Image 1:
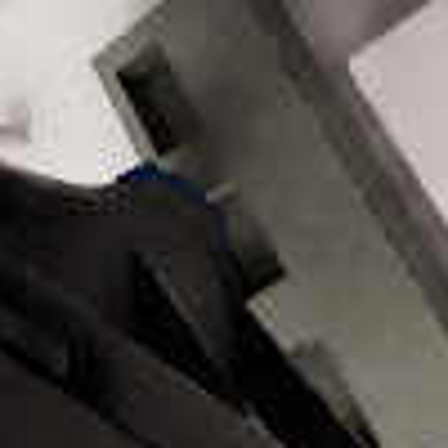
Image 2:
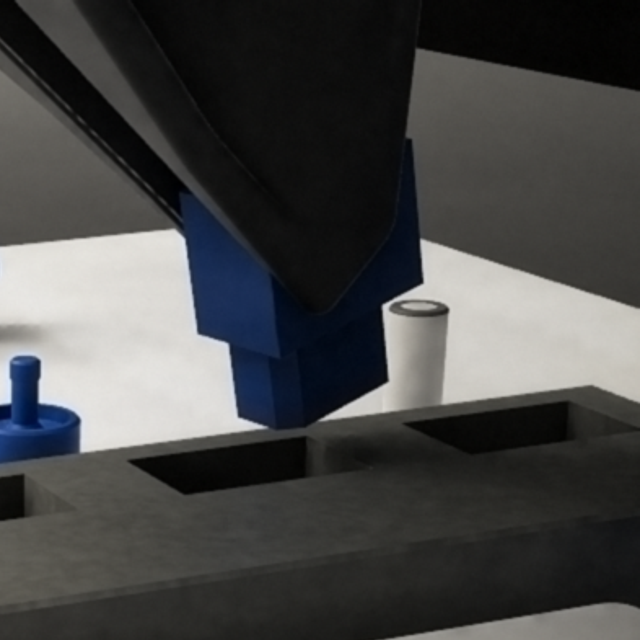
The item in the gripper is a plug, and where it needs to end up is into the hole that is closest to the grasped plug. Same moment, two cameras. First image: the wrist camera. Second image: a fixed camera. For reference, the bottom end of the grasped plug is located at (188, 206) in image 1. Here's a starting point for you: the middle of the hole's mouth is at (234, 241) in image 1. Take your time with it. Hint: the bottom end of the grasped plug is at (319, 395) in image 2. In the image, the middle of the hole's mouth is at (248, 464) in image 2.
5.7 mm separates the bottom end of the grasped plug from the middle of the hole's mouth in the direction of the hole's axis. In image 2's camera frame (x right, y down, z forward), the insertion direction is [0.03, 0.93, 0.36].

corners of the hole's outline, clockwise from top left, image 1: (185, 208), (232, 176), (287, 276), (236, 307)
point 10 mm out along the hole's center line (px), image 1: (210, 247)
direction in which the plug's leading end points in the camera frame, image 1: [0.39, -0.03, 0.92]
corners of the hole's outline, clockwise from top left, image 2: (125, 460), (307, 435), (373, 468), (184, 495)
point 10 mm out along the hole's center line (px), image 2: (252, 371)
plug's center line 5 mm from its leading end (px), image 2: (315, 352)
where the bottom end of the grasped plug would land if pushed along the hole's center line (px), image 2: (317, 447)
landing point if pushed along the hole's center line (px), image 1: (202, 204)

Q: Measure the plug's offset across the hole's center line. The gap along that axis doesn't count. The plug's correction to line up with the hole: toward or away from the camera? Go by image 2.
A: Toward

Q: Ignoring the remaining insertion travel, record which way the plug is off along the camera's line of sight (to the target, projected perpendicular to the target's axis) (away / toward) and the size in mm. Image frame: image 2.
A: Away, 7 mm

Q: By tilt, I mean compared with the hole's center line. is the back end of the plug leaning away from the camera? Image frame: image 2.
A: no

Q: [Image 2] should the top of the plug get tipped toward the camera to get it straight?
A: no

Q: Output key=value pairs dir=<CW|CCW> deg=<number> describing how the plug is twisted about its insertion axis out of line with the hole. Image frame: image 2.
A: dir=CCW deg=14

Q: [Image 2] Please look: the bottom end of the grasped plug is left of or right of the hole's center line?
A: right

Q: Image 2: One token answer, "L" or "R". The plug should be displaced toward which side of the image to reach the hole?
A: L

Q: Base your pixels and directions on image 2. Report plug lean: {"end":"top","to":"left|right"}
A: {"end":"top","to":"left"}

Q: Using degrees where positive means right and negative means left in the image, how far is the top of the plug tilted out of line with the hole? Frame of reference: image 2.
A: -8°

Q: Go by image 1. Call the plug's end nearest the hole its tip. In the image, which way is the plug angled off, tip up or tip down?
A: Tip up

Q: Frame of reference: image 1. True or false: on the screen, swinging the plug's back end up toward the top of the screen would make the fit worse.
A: False
